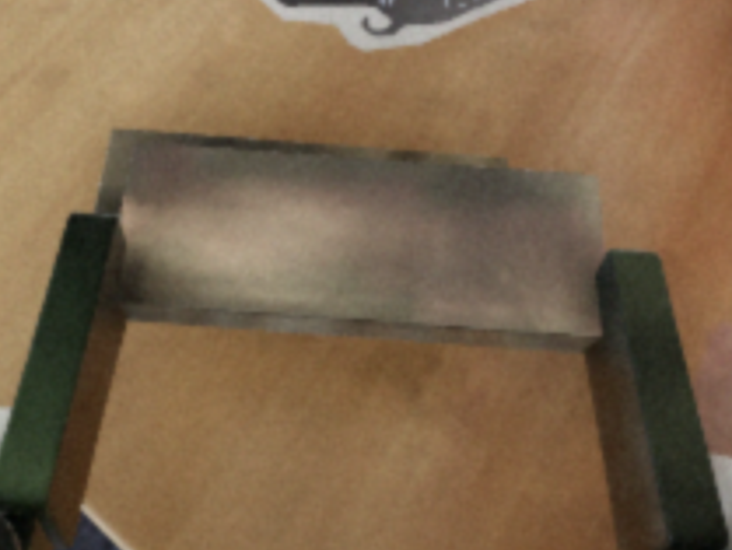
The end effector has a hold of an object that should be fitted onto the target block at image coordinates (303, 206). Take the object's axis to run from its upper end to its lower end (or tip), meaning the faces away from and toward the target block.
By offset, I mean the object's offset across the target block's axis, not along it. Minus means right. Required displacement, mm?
10.0 mm

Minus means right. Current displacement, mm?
-10.0 mm

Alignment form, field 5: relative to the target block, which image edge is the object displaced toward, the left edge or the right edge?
Right edge

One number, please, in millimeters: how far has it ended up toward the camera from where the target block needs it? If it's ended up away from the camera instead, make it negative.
+10.1 mm
